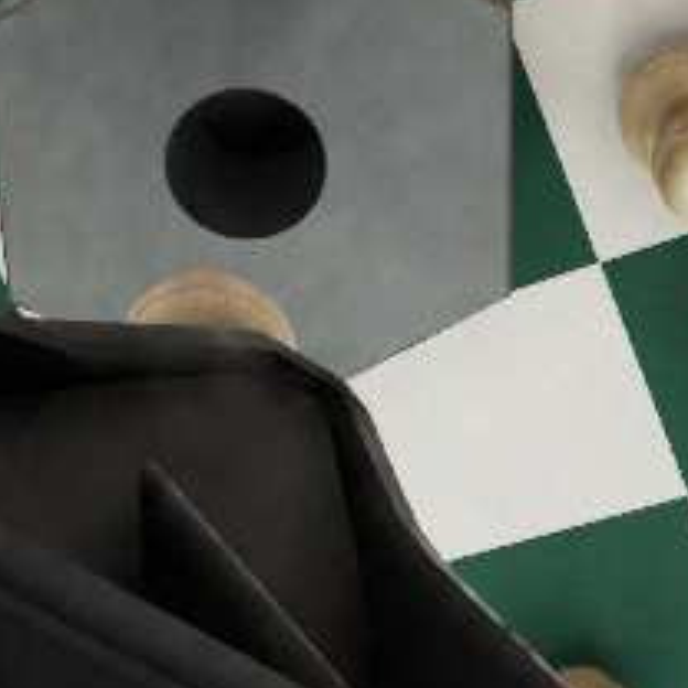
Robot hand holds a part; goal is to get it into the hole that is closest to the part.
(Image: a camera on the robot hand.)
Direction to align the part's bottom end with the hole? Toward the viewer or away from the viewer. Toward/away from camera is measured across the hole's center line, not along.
Toward

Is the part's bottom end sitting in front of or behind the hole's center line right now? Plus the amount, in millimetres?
8 mm behind

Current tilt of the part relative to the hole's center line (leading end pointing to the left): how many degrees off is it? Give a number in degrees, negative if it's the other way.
-0.1

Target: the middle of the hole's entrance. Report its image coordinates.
[244, 165]

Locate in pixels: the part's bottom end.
[208, 348]

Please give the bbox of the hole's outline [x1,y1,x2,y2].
[164, 89, 326, 239]

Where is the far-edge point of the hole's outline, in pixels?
[228, 237]

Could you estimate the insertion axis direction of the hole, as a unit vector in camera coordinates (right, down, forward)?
[0.18, -0.42, 0.89]

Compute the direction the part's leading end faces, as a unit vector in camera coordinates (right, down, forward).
[0.19, -0.44, 0.88]

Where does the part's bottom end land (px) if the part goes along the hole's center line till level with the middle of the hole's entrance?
[235, 228]
